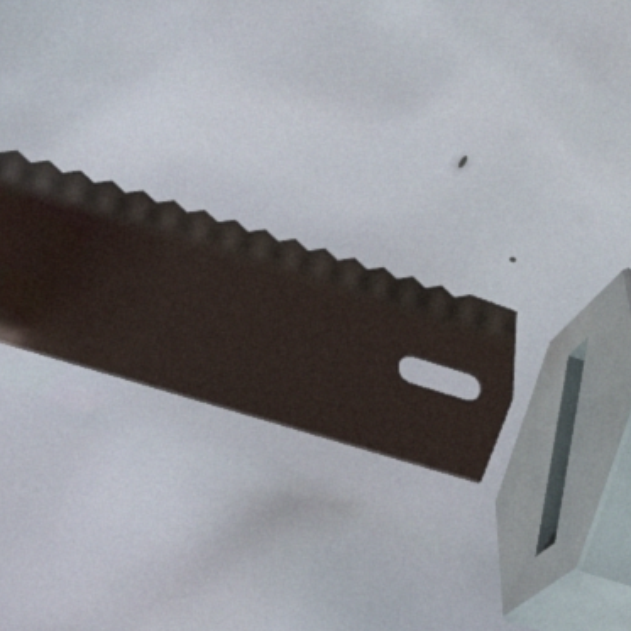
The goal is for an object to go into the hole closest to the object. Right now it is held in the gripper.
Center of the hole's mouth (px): (562, 445)
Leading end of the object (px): (511, 400)
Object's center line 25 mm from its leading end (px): (338, 347)
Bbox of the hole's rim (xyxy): [535, 336, 588, 557]
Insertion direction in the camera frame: [0.92, 0.27, 0.27]
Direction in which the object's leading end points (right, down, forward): [0.94, 0.27, 0.22]
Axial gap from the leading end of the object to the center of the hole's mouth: 9.0 mm
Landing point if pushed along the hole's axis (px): (571, 419)

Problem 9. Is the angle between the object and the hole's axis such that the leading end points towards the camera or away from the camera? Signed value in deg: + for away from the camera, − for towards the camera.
-3

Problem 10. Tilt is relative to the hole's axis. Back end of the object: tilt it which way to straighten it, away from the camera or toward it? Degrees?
Toward the camera, 3°

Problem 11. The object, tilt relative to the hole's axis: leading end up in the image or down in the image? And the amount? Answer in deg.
1° up

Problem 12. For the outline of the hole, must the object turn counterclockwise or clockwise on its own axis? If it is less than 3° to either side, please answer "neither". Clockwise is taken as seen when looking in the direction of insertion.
Counterclockwise

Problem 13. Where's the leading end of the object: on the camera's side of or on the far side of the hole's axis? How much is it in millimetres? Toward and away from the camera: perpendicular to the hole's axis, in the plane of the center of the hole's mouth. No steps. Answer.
0.4 mm to the camera's side

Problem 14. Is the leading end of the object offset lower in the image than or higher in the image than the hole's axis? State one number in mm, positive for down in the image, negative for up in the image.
-3.8
